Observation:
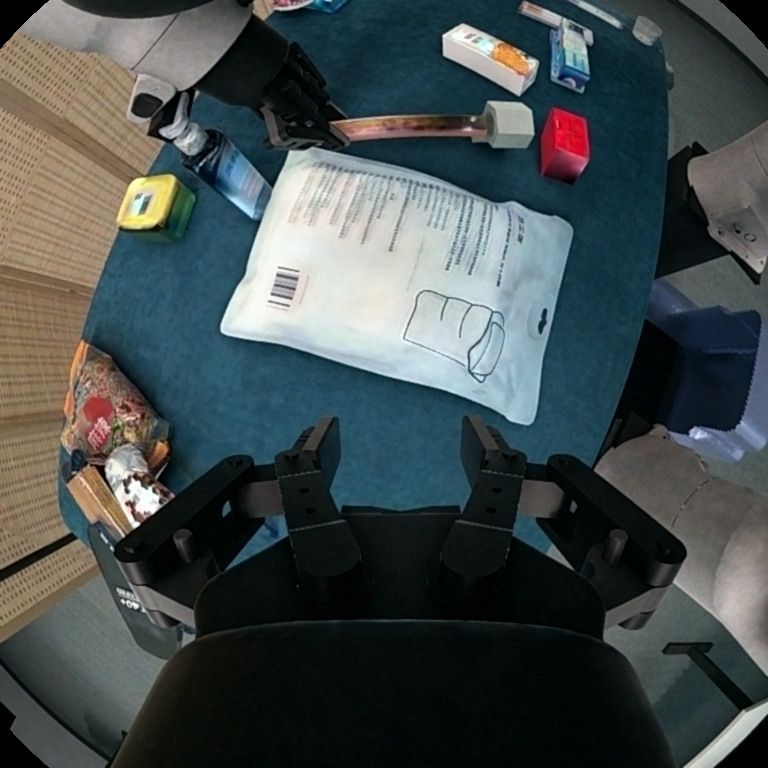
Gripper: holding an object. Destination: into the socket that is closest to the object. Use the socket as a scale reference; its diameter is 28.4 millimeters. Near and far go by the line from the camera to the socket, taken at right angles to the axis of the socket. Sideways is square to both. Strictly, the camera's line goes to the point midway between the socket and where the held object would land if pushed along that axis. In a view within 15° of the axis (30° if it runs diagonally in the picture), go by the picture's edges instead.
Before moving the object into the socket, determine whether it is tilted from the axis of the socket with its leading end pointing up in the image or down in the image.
Down
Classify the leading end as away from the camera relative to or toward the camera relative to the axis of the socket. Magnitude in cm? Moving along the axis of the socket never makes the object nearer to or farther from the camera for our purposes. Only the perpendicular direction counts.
Can't tell exactly from this view: probably between 0.30 cm away and 1.70 cm away. A closer look or another angle would help.
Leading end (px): (484, 126)
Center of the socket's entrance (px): (489, 124)
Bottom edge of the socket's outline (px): (490, 136)
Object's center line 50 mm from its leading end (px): (438, 125)
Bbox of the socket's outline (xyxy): [485, 111, 494, 136]
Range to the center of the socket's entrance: 40.0 cm
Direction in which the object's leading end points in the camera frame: [1.00, -0.07, -0.03]
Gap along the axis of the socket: 0.21 cm
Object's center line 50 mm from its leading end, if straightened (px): (438, 127)
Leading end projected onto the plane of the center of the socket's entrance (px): (486, 126)
